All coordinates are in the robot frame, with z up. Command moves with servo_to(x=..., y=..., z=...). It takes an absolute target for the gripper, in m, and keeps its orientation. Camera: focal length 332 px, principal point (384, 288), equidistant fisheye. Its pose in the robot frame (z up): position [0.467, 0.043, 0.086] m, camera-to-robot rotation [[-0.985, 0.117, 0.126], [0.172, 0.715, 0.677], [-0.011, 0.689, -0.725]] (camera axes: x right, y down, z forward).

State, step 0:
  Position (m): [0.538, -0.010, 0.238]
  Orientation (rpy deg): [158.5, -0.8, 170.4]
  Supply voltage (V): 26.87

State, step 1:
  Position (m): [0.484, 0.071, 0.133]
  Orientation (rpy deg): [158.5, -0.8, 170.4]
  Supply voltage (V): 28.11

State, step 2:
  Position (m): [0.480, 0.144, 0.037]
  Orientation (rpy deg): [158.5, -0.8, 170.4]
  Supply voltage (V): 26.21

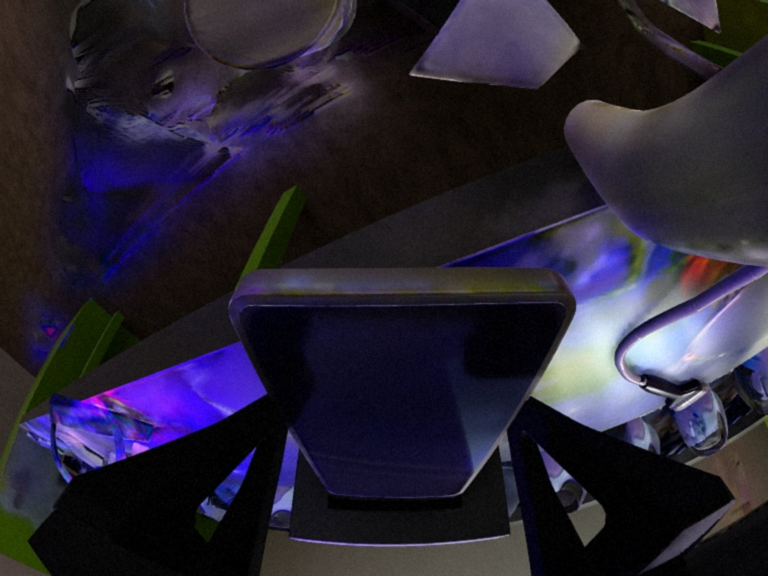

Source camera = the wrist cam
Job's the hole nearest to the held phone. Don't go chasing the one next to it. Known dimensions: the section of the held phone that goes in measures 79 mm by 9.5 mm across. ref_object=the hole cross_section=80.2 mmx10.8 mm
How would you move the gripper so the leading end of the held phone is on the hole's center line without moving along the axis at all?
servo_to(x=0.480, y=0.144, z=0.044)

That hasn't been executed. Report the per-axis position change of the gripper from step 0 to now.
[-0.058, 0.154, -0.201]

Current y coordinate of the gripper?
0.144 m

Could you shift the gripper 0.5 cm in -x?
servo_to(x=0.475, y=0.144, z=0.037)
